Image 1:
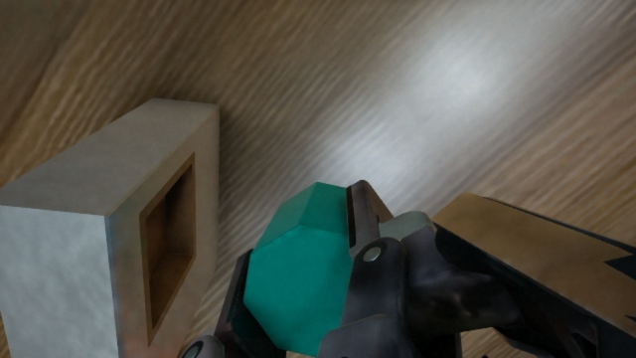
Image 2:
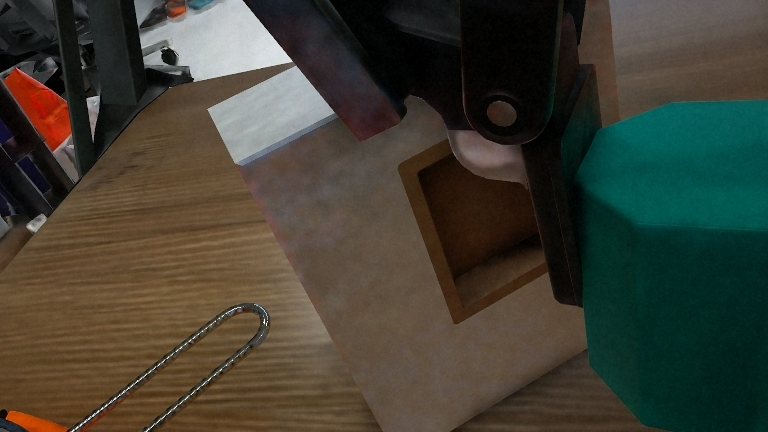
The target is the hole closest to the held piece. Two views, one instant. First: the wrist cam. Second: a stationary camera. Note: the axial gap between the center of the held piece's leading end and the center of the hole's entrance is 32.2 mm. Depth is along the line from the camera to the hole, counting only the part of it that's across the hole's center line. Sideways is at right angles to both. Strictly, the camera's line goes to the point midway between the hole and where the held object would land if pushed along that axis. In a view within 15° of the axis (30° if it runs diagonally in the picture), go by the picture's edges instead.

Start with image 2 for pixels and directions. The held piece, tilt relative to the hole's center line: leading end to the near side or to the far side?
Far side
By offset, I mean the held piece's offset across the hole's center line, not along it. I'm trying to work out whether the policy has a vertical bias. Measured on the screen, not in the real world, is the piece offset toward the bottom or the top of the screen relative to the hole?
Top
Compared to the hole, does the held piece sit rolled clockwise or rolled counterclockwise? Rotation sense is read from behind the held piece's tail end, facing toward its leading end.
Clockwise
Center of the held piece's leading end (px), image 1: (263, 248)
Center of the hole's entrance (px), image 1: (173, 240)
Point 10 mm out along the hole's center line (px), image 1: (203, 243)
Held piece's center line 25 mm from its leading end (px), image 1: (343, 266)
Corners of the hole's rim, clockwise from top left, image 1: (191, 162), (193, 255), (152, 331), (145, 218)
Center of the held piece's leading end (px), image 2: (636, 213)
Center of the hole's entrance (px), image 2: (514, 206)
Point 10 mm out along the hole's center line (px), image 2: (539, 226)
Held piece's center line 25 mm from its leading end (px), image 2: (738, 284)
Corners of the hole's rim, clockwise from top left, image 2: (416, 172), (573, 88), (594, 233), (463, 309)
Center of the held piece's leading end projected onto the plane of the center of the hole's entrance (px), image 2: (536, 146)
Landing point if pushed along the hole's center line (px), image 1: (159, 238)
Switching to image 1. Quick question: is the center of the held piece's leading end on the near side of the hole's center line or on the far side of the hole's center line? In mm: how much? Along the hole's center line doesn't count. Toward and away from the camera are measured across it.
Near side, 15 mm
